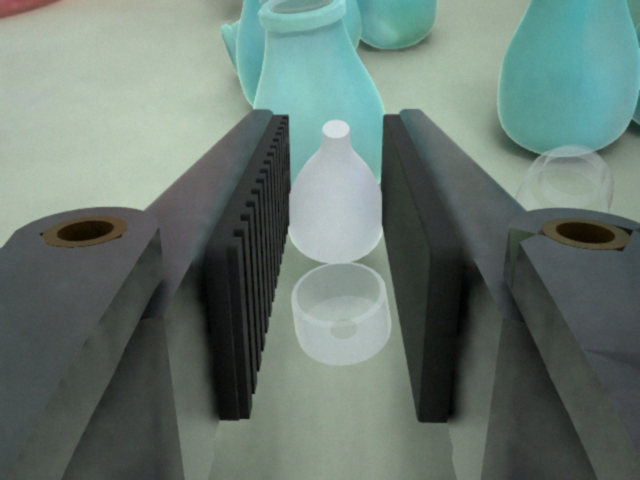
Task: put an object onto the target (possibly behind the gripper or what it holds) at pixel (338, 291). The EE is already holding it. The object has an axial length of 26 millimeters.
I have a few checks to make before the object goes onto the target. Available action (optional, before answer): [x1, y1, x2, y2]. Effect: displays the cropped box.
[130, 0, 490, 360]
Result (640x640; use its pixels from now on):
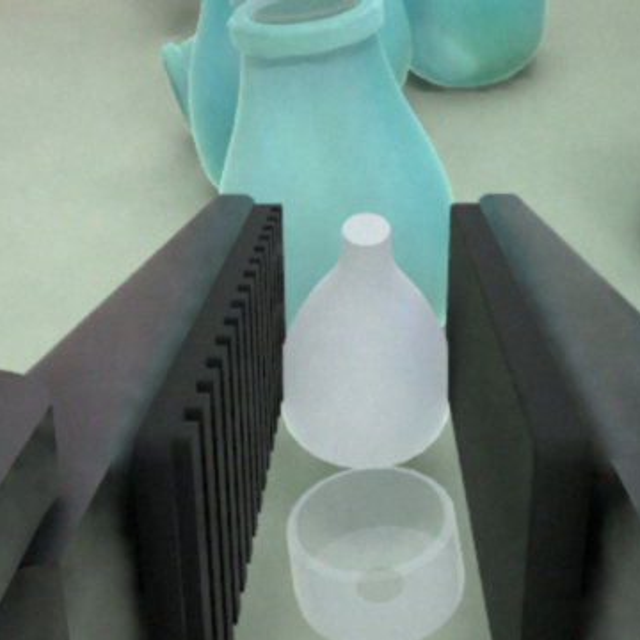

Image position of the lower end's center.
x=365, y=400

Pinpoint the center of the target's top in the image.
x=369, y=517

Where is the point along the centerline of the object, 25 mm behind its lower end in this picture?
x=367, y=236

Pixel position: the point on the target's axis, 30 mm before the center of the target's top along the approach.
x=334, y=287

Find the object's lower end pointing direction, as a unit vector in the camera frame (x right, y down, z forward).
[0.01, 0.61, 0.79]

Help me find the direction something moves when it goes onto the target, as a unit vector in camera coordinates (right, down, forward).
[0.13, 0.78, 0.61]

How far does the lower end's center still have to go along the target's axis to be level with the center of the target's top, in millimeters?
9.0 mm

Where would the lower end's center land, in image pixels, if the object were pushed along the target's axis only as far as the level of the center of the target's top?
x=373, y=460

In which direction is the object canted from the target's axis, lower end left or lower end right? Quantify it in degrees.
Left, 5.5°

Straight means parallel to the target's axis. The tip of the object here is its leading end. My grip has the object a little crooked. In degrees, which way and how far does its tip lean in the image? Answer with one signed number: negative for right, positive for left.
5.5°

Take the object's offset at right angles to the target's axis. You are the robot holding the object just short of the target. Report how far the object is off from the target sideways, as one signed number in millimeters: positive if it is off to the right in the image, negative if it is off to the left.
+1.4 mm

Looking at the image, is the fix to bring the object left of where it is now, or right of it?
The fix is to bring it left.

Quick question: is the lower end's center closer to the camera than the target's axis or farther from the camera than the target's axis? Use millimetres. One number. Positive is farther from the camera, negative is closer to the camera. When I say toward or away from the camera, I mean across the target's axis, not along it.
9.9

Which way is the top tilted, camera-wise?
Toward the camera.

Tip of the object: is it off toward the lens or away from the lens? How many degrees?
Away from the lens, 15.2°
